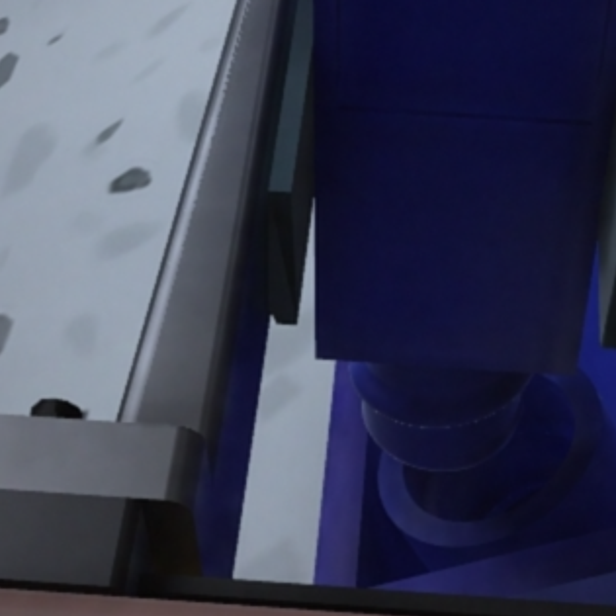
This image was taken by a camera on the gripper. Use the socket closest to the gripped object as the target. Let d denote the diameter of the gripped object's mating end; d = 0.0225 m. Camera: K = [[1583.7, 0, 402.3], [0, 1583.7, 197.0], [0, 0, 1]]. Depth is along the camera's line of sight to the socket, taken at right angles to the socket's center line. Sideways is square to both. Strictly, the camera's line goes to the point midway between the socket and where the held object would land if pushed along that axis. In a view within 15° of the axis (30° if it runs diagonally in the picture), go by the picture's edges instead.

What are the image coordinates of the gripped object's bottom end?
(440, 412)

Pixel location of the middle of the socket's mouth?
(487, 443)

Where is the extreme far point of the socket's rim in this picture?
(452, 390)

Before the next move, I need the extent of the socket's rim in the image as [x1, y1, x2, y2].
[402, 371, 575, 522]

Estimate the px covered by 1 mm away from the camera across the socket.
5.3

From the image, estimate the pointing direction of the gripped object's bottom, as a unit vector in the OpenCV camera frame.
[-0.03, 0.74, 0.67]

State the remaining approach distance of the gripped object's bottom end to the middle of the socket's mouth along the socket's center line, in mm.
8 mm

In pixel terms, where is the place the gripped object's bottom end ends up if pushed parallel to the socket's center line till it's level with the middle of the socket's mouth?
(465, 451)

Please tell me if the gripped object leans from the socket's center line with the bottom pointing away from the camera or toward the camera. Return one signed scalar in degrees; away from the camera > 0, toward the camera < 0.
14

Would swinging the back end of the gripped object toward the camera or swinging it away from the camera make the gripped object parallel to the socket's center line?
Away

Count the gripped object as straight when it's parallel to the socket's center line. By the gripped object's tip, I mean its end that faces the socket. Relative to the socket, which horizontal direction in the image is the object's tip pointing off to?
Left

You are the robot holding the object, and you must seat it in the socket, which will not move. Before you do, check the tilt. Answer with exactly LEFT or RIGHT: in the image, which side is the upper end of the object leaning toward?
RIGHT

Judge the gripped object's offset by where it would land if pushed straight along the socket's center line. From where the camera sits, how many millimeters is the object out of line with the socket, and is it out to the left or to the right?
3 mm, to the left

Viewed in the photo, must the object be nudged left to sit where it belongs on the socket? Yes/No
No
